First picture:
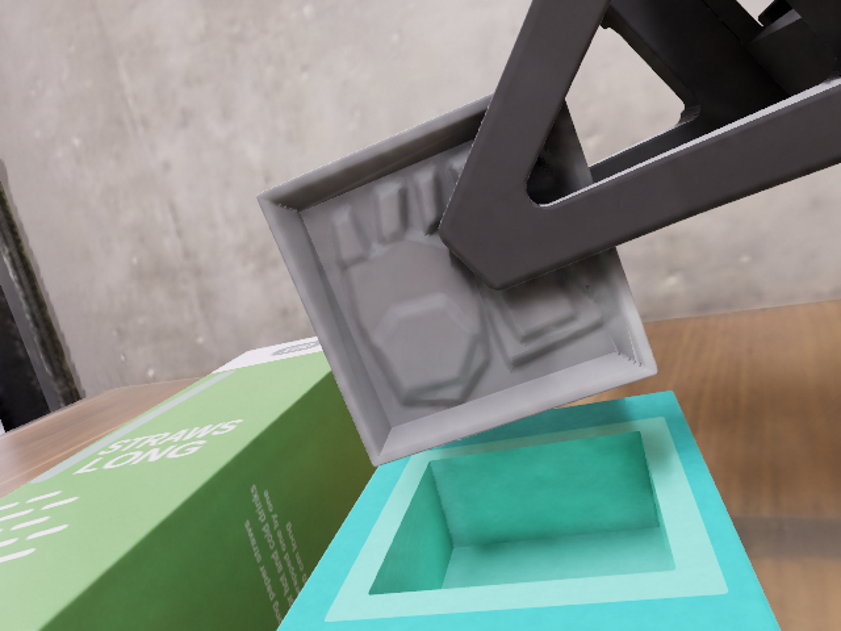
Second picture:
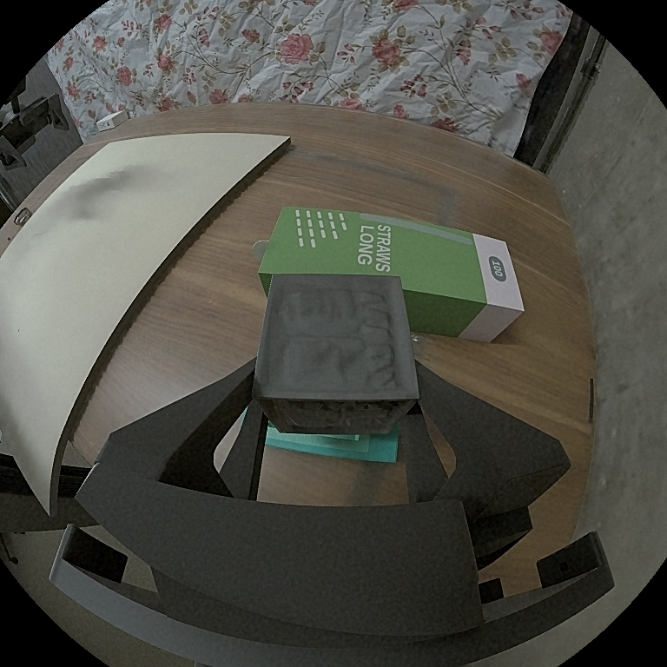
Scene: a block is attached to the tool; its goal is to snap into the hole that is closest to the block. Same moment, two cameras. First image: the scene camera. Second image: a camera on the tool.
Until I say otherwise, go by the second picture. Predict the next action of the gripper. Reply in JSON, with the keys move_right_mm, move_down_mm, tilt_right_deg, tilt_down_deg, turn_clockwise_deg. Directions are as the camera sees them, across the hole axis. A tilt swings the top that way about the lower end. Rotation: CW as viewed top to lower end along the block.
{"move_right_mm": -8.5, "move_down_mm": -2.7, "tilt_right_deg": 0, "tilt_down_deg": 7, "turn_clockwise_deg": 7}
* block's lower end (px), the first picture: (506, 377)
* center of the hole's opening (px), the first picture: (522, 501)
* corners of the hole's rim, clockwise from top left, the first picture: (429, 460), (640, 430), (676, 570), (367, 595)
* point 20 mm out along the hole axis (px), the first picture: (500, 415)
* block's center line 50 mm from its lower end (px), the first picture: (422, 159)
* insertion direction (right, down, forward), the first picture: [0.25, 0.95, 0.18]
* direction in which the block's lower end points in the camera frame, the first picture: [0.37, 0.92, 0.16]
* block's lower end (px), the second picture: (334, 384)
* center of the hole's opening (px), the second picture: (319, 390)
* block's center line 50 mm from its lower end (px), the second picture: (336, 332)
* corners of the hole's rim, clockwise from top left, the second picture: (285, 344), (367, 355), (358, 440), (267, 426)
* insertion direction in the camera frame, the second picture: [-0.01, 0.43, 0.90]
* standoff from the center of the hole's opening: 25.1 mm
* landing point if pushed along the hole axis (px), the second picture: (333, 395)
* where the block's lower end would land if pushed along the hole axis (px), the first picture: (531, 480)
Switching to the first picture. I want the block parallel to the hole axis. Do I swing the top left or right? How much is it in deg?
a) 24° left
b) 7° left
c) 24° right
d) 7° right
d
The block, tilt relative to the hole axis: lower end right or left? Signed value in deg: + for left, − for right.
-7
